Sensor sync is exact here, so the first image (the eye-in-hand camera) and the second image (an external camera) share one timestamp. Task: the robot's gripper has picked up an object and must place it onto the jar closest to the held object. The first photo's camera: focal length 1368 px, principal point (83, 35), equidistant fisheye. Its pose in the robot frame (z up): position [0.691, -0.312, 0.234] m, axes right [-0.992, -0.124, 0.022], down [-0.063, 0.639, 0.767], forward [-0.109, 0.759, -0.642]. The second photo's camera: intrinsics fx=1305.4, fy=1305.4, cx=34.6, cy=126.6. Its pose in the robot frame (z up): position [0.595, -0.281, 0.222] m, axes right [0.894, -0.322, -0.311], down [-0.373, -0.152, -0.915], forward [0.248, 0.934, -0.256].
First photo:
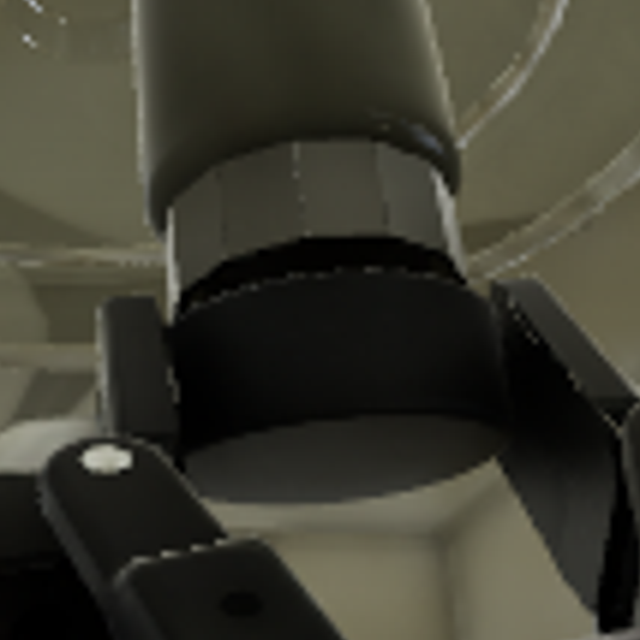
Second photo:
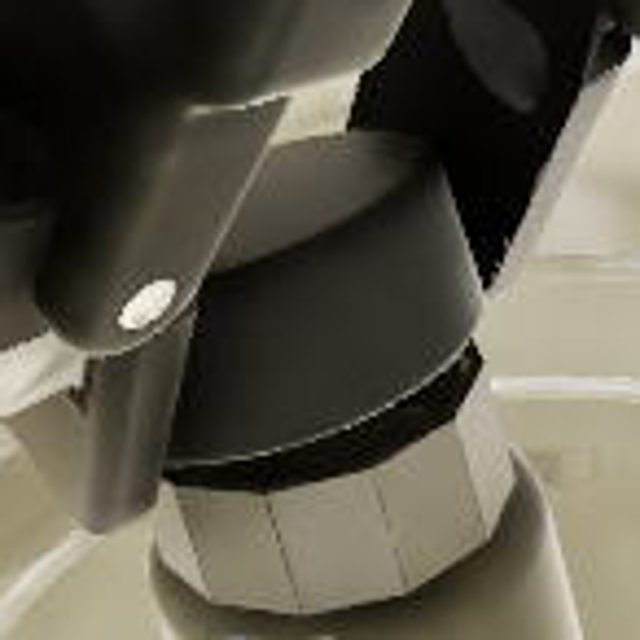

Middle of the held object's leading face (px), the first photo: (323, 334)
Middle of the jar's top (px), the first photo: (320, 310)
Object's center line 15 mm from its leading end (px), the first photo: (335, 449)
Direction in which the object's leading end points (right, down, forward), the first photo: [-0.02, -0.83, 0.55]
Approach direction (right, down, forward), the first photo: [-0.02, -0.77, 0.64]
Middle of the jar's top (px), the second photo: (295, 384)
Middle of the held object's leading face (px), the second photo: (277, 359)
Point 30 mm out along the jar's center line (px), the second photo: (213, 113)
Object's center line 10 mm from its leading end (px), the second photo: (244, 271)
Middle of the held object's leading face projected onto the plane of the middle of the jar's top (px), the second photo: (283, 381)
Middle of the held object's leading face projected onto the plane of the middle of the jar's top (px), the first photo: (321, 316)
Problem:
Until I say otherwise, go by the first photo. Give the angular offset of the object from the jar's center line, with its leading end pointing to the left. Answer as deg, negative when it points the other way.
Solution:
-1
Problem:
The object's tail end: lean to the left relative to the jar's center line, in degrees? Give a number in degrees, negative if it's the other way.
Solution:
1
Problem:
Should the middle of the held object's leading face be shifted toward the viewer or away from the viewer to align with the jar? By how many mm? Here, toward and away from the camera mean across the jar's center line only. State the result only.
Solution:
Toward, 1.5 mm
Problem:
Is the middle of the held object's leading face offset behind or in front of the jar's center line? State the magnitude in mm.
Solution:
Behind, 1.5 mm
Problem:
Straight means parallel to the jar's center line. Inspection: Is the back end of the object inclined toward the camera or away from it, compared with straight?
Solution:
The back end is inclined 6° away from the camera.
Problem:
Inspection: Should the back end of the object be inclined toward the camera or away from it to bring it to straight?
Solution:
The back end should be inclined 6° toward the camera.
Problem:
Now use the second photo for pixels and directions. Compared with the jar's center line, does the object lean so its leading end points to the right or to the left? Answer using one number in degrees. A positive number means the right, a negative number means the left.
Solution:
3
